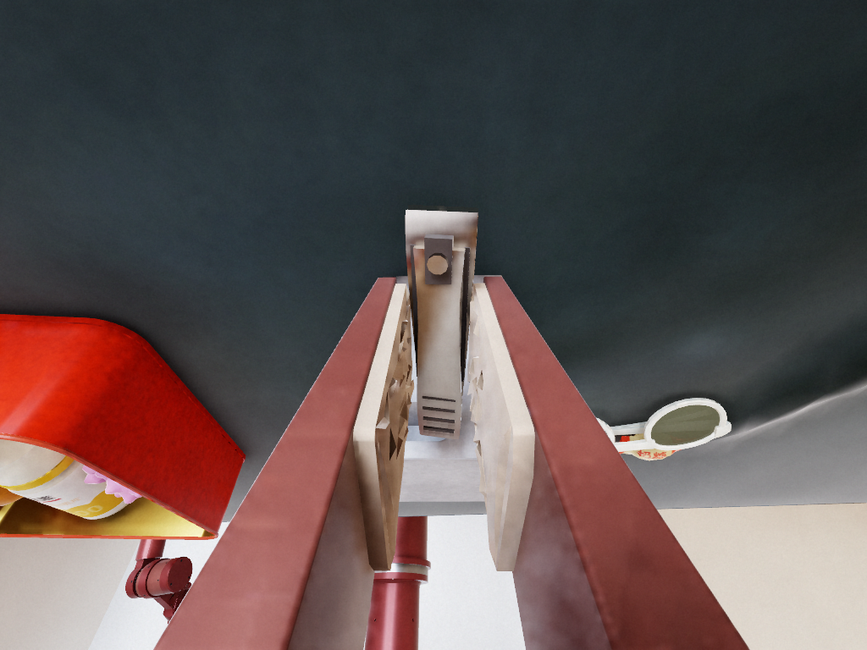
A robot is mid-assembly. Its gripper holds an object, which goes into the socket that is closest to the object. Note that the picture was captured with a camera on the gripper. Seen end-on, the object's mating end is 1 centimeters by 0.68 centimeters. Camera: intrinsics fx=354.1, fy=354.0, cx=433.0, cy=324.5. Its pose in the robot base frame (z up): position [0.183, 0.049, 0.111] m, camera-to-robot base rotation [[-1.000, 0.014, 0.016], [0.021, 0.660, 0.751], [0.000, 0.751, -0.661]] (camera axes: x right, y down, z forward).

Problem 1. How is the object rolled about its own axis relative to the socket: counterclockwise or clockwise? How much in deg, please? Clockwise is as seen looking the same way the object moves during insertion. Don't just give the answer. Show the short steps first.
Across its leading end, its midline runs from [422, 427] to [459, 432]
Matched to the socket, that would run from [421, 429] to [460, 429]
So it's rolled about 8° clockwise
Answer: 8° clockwise
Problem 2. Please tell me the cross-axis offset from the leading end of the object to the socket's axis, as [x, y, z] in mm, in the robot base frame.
[5.8, 0.0, -7.8]
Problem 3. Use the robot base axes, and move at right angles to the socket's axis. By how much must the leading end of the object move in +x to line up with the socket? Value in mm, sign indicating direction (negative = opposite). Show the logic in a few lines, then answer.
Move right ≈ -5.3 mm, along [-1.00, 0.00, -0.07]
Move away from the camera ≈ 8.2 mm, along [0.07, 0.00, -1.00]
x: -5.3 × -1.0 + 8.2 × 0.07 = 5.9 mm
Answer: +5.9
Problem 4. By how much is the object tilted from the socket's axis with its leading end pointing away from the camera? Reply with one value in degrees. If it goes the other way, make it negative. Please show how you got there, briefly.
If it were straight, the object would be seen about 25° from end-on
It's seen about 37° from end-on
Its rear end leans 37 - 25 = 12° away from the camera, so its leading end points towards the camera
Answer: -12
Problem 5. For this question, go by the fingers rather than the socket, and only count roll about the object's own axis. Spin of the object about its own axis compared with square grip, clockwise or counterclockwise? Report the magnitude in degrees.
9° clockwise
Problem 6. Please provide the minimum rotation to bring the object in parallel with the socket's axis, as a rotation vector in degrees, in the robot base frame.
[-12, 0, 0]
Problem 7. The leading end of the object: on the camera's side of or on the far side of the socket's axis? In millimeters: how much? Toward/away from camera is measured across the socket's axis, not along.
8.2 mm to the camera's side
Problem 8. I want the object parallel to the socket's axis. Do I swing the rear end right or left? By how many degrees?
1° left
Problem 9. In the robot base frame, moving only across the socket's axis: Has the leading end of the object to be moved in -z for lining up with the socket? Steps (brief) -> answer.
Move right ≈ -5.3 mm, along [-1.00, 0.00, -0.07]
Move away from the camera ≈ 8.2 mm, along [0.07, 0.00, -1.00]
z: -5.3 × -0.07 + 8.2 × -1.0 = -7.8 mm
Answer: yes
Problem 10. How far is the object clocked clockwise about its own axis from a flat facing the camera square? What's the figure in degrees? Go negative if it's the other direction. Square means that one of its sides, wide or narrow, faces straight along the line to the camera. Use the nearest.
+8
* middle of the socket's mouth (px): [420, 420]
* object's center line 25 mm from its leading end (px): [440, 353]
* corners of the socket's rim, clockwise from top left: [395, 402], [446, 401], [447, 441], [391, 441]
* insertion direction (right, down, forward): [0.02, 0.66, 0.75]
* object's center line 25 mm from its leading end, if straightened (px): [440, 373]
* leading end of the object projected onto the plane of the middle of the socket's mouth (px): [441, 447]
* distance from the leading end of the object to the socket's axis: 9.8 mm
